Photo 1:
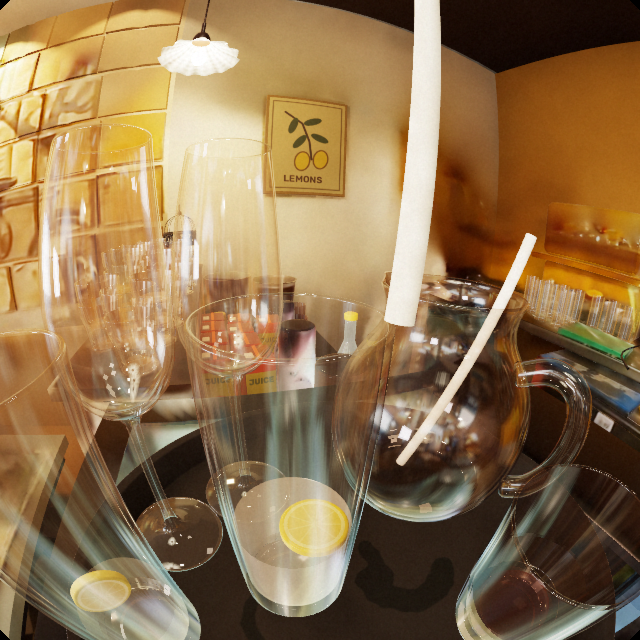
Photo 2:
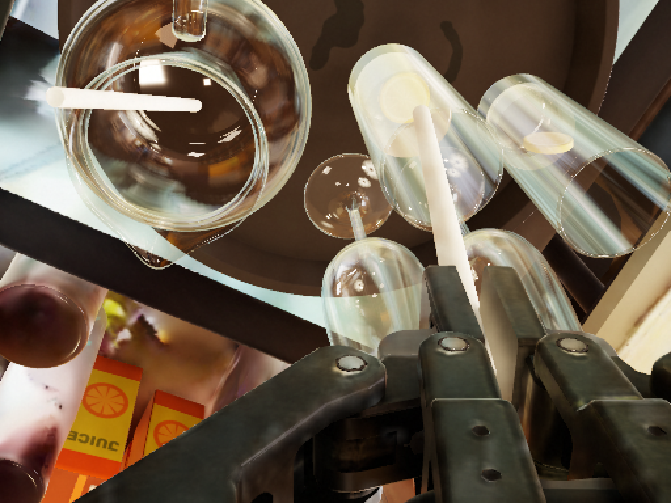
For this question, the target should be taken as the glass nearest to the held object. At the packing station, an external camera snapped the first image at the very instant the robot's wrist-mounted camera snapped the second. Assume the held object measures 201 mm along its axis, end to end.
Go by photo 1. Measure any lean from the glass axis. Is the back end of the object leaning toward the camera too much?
No
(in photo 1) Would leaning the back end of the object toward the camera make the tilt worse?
No
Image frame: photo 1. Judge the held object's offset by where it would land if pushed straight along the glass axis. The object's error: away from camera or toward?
Toward the camera.
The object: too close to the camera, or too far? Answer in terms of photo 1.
Too close
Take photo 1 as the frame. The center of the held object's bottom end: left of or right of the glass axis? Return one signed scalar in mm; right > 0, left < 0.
29.8
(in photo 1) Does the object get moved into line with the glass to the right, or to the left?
left
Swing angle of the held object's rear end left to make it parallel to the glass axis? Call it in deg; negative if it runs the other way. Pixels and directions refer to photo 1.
5
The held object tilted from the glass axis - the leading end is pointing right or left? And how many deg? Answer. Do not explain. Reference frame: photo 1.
5° left
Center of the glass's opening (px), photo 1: [289, 317]
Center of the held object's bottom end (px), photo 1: [399, 322]
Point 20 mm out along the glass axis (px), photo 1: [290, 246]
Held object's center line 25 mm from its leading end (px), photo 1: [414, 225]
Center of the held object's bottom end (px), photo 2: [421, 113]
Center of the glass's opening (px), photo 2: [441, 169]
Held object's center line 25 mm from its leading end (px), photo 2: [424, 129]
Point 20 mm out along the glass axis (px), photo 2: [452, 184]
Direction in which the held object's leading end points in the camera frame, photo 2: [0.05, -0.44, 0.90]
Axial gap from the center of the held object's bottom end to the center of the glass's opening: 2.9 mm
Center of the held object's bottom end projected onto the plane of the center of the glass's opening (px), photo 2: [419, 111]
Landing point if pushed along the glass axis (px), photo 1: [398, 333]
